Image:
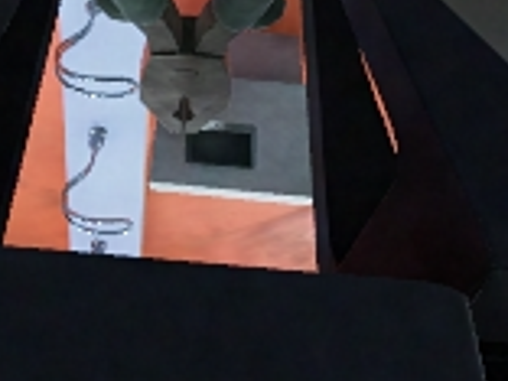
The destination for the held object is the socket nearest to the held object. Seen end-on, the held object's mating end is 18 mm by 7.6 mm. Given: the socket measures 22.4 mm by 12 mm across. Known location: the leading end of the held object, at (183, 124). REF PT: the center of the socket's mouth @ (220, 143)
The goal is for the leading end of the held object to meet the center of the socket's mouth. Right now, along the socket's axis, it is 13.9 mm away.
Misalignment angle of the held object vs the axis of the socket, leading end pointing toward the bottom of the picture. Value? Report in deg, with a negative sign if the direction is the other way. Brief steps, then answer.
Leading end at (183, 124)
50 mm back along its center line: (188, 45)
If it were straight, that would be at (186, 86)
The difference has a component of 42.6 px toward the top of the picture
At about 4.38 px/mm, that's 42.6 / 4.38 = 9.7 mm
Its rear end leans asin(9.7 / 50) = 11° that way, so its leading end points toward the bottom of the picture
Answer: 11
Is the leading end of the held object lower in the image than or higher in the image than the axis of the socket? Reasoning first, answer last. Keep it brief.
Leading end at (183, 124), socket at (220, 143)
Gap along the axis ≈ 13.9 mm
Pushed straight in, it lands at (182, 132)
Its miss has a component of 10.6 px toward the top of the picture
Scale that way ≈ 3.65 px/mm
Offset = 10.6 / 3.65 = 2.9 mm
Answer: Higher
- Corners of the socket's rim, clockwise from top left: (187, 118), (256, 125), (255, 169), (183, 162)
